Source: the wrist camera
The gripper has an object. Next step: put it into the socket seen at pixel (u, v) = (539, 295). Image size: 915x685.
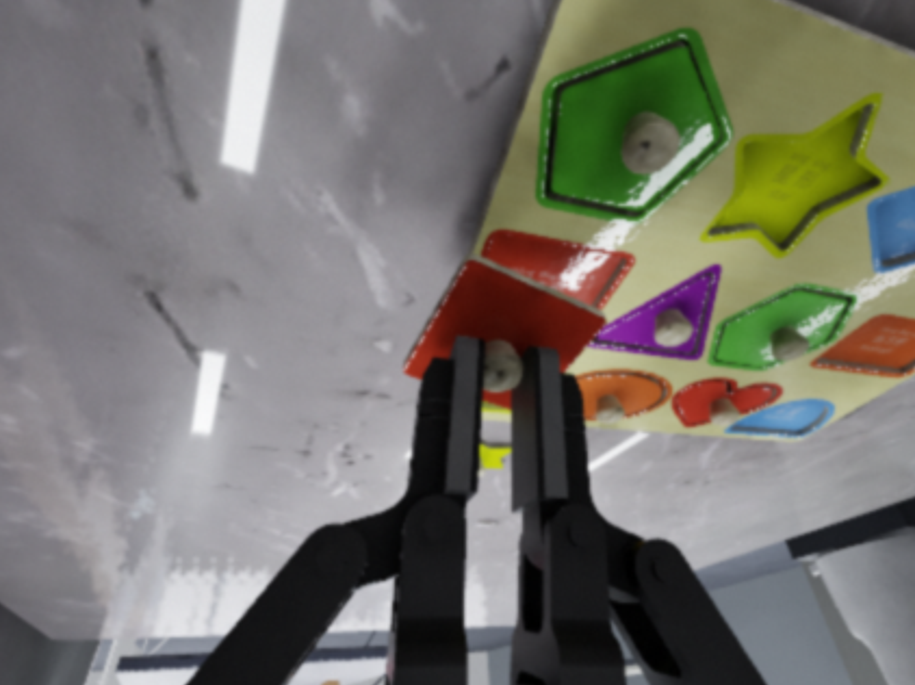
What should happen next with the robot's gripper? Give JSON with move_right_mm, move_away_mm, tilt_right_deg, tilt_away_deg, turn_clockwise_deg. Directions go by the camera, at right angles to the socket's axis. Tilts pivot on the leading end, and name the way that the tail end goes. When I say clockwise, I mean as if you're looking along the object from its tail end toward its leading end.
{"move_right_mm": 13.4, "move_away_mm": 16.2, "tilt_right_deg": 0, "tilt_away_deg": 13, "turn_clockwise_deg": -13}
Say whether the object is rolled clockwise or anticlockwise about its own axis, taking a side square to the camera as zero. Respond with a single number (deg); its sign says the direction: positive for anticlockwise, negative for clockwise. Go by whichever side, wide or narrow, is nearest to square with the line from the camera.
-34
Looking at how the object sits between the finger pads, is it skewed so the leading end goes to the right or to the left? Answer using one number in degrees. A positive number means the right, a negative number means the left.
0
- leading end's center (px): [501, 339]
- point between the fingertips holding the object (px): [499, 382]
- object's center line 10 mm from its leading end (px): [503, 364]
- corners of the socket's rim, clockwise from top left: [496, 233], [631, 258], [572, 342], [459, 328]
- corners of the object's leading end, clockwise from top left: [467, 249], [607, 312], [526, 407], [401, 365]
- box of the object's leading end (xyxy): [401, 249, 607, 407]
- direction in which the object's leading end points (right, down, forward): [-0.06, -0.65, 0.76]
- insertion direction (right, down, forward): [-0.09, -0.80, 0.59]
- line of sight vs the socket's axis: 49°
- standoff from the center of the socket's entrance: 28.0 mm
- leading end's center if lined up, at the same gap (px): [552, 365]
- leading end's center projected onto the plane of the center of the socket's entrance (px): [493, 267]
